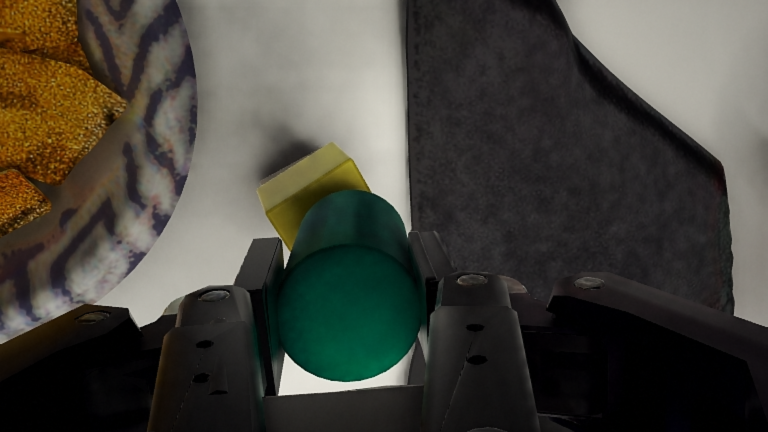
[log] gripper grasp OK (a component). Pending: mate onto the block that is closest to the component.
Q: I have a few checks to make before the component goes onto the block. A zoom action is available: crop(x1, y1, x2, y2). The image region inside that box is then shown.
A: crop(170, 30, 540, 400)
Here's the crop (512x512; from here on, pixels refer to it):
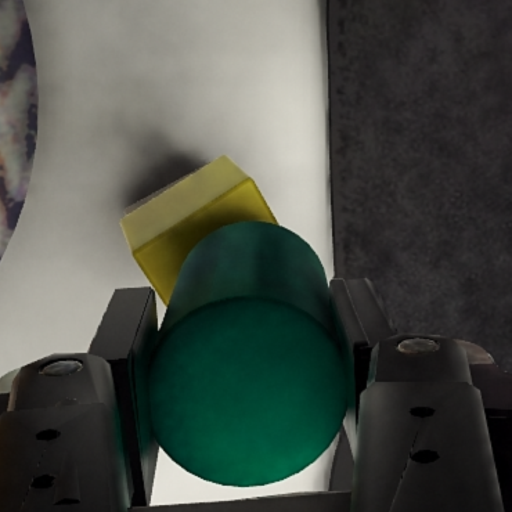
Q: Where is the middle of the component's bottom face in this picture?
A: (252,293)
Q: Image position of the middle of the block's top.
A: (226,270)
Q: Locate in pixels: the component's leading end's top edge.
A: (251,218)
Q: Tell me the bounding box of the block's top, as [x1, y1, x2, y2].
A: [130, 176, 316, 362]
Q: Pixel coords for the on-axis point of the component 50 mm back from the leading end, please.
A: (252,388)
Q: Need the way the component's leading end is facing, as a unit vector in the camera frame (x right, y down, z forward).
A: [-0.04, -0.25, 0.97]
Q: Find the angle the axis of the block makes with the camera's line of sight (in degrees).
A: 20 deg
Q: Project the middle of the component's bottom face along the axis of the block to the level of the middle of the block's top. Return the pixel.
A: (238,277)
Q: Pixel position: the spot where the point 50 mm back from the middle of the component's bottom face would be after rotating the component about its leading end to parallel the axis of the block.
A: (332,387)
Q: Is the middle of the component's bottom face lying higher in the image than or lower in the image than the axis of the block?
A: lower
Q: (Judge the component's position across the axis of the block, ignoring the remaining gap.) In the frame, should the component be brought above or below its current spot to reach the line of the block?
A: Above
